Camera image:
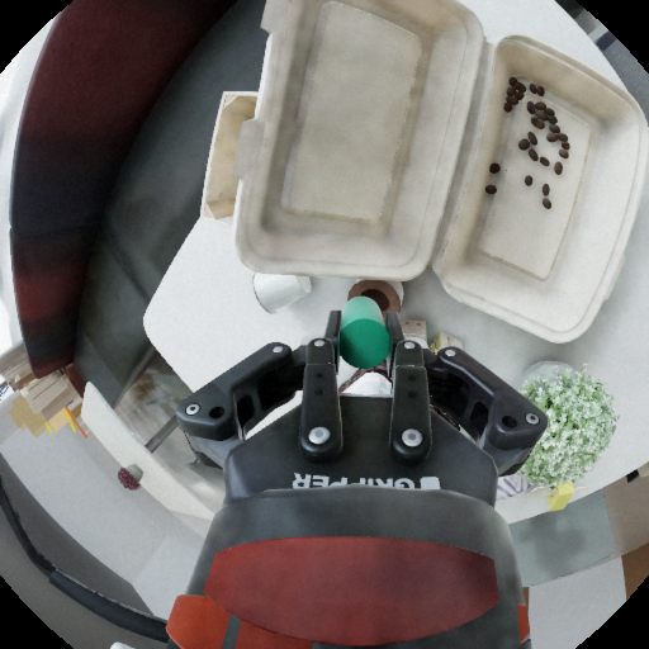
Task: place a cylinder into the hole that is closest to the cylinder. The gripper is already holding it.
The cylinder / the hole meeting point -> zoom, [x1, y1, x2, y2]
[290, 250, 470, 430]
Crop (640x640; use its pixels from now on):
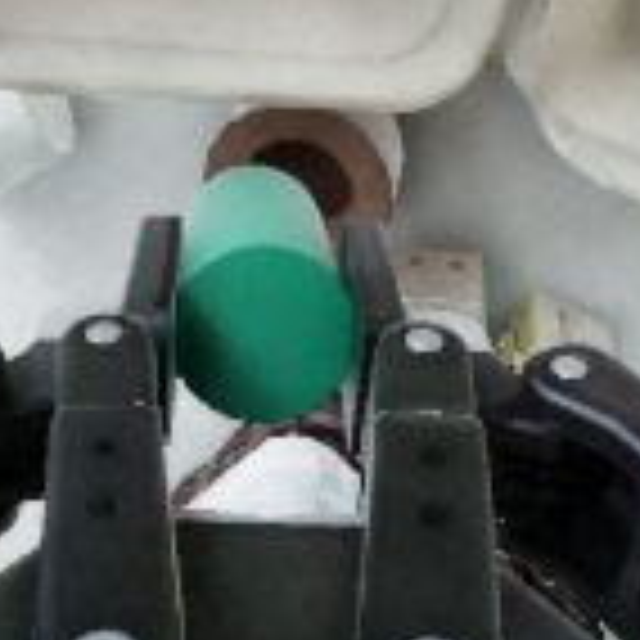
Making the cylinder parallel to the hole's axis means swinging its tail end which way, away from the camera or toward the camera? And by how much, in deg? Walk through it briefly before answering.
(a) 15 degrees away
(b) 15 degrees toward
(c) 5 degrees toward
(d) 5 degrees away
Leading end at [253, 233]
50 mm back along its center line: [259, 311]
If it were straight, that would be at [188, 361]
The difference has a component of 67.8 px toward the camera
At about 5.22 px/mm, that's 67.8 / 5.22 = 13.0 mm
Its tail end leans asin(13.0 / 50) = 15° that way, so its leading end points away from the camera
Answer: a
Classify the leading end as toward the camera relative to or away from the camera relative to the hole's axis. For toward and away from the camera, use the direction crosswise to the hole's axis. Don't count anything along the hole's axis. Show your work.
Leading end at [253, 233], hole at [295, 195]
Gap along the axis ≈ 48.8 mm
Pushed straight in, it lands at [293, 151]
Its miss has a component of 38.8 px toward the camera
Scale that way ≈ 3.66 px/mm
Offset = 38.8 / 3.66 = 10.6 mm
Answer: toward
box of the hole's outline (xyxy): [238, 139, 353, 249]
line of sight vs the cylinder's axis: 14 degrees
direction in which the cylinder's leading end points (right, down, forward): [0.11, -0.28, 0.96]
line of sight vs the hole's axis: 25 degrees
